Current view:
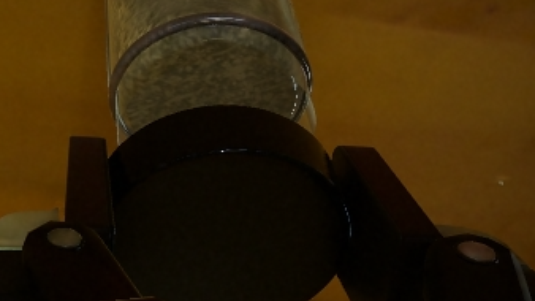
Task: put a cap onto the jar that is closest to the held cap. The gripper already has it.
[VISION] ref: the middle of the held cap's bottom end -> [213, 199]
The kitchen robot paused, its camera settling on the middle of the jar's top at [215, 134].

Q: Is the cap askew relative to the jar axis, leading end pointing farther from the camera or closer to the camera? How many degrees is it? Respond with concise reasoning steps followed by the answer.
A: If it were straight, the cap would be seen about 51° from end-on
It's seen about 44° from end-on
Its back end leans 51 - 44 = 7° closer to the camera, so its leading end points farther from the camera
Final answer: 7 degrees farther

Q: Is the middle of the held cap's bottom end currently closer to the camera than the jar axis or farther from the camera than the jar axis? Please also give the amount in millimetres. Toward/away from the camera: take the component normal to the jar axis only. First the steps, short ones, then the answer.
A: Leading end at [213, 199], jar at [215, 134]
Gap along the axis ≈ 19.6 mm
Pushed straight on, it lands at [202, 123]
Its miss has a component of 12.1 px closer to the camera
Scale that way ≈ 3.4 px/mm
Offset = 12.1 / 3.4 = 3.6 mm
Final answer: 3.6 mm closer

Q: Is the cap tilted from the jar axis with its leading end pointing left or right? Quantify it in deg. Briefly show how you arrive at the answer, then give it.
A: Leading end at [213, 199]
10 mm back along its center line: [221, 238]
If it were straight, that would be at [219, 243]
The difference has a component of 2.2 px right
At about 5.72 px/mm, that's 2.2 / 5.72 = 0.4 mm
Its back end leans asin(0.4 / 10) = 2° that way, so its leading end points left
Final answer: 2 degrees left
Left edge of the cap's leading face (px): [95, 217]
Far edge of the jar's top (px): [224, 196]
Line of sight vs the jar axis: 47 degrees
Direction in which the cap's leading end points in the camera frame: [0.02, -0.58, 0.82]
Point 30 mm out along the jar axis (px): [234, 255]
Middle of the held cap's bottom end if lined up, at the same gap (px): [227, 210]
